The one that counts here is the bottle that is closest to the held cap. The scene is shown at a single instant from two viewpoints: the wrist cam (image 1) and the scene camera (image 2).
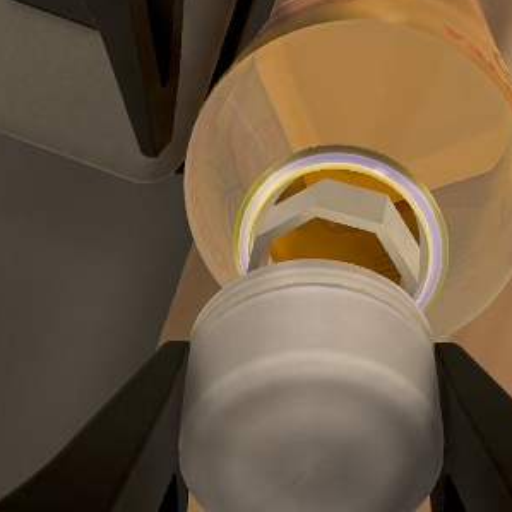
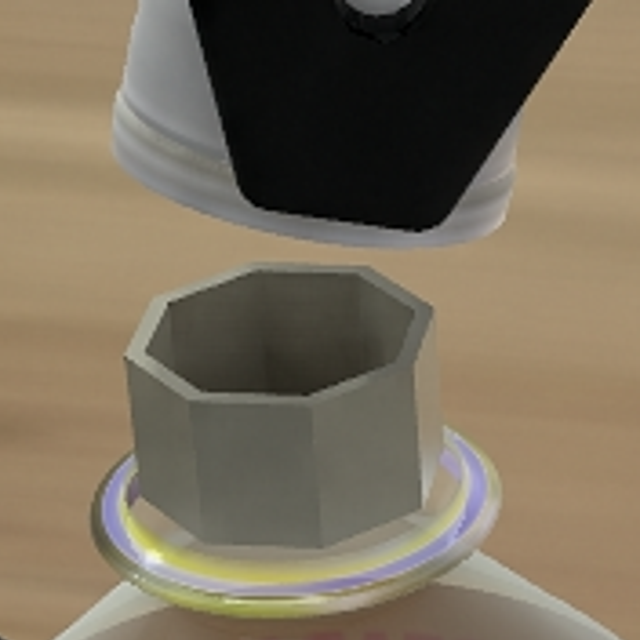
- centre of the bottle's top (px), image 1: (327, 291)
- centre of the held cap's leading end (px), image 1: (311, 360)
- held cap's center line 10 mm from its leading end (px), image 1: (311, 422)
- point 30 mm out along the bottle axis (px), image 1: (293, 411)
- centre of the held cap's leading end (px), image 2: (309, 176)
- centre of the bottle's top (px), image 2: (280, 331)
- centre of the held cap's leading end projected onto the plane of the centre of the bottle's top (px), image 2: (322, 331)
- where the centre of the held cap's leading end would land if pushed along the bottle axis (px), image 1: (324, 313)
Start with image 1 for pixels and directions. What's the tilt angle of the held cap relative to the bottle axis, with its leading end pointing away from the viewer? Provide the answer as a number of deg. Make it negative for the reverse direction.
-12
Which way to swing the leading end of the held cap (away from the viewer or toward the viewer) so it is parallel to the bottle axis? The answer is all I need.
away
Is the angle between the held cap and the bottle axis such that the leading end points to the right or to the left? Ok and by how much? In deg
left, 11 degrees
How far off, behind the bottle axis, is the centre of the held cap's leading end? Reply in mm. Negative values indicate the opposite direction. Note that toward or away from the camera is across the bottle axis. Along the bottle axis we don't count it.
3
